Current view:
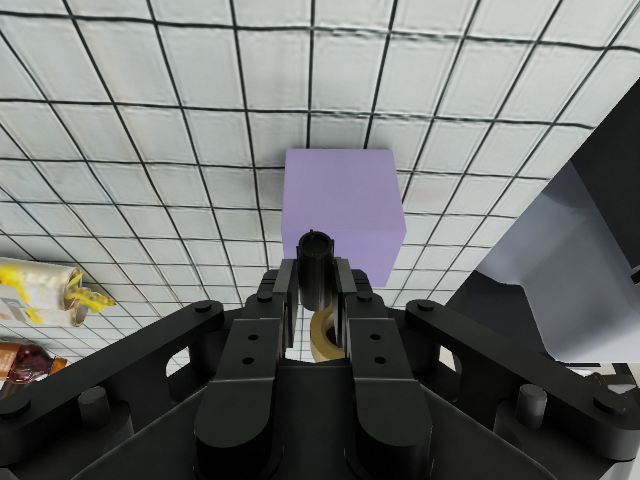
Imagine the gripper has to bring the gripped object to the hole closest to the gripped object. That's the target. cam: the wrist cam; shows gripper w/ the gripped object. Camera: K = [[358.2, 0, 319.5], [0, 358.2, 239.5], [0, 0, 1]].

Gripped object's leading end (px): (315, 297)
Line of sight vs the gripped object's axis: 29.9°
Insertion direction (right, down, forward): [-0.01, 0.56, 0.83]

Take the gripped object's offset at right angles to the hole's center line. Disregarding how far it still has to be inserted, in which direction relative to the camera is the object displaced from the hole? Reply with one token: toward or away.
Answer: away
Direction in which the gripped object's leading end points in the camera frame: [-0.01, 0.63, 0.78]

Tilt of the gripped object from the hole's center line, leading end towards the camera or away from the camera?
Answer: Towards
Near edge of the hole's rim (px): (343, 347)
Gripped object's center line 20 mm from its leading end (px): (315, 274)
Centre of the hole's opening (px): (344, 328)
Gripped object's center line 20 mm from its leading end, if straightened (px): (315, 277)
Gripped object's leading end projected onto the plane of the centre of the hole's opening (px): (315, 317)
